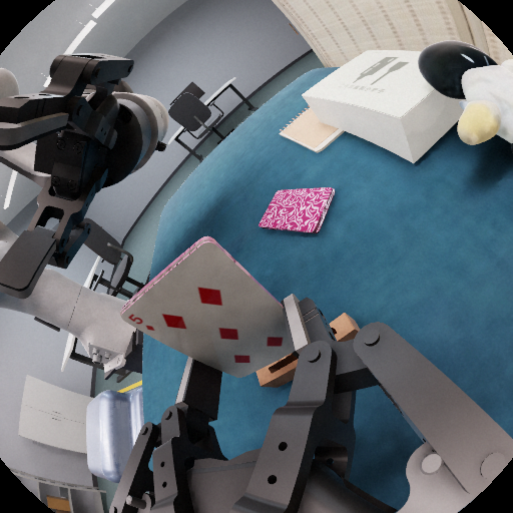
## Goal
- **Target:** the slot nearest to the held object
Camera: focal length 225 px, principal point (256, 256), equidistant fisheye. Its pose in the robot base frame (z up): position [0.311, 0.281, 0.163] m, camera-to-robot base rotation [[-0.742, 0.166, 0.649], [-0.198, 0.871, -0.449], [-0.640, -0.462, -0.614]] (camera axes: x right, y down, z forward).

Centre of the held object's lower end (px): (275, 358)
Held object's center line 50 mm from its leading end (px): (219, 325)
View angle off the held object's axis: 37°
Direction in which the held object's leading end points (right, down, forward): [0.57, 0.61, 0.55]
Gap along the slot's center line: 25 mm
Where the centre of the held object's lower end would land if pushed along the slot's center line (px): (295, 362)
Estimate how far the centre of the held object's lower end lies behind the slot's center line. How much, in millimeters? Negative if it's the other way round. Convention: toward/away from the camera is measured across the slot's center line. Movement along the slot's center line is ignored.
2
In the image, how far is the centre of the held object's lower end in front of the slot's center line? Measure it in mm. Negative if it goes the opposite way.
-2
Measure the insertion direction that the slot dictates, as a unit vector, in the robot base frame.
[0.00, 0.00, -1.00]
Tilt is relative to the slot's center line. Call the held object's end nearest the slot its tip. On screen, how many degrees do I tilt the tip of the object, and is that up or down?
10°, up
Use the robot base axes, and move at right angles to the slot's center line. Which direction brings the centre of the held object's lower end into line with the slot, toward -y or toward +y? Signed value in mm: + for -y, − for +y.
7
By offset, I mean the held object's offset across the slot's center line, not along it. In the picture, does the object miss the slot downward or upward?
It misses downward in the picture.
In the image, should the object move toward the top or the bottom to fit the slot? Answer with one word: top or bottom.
top
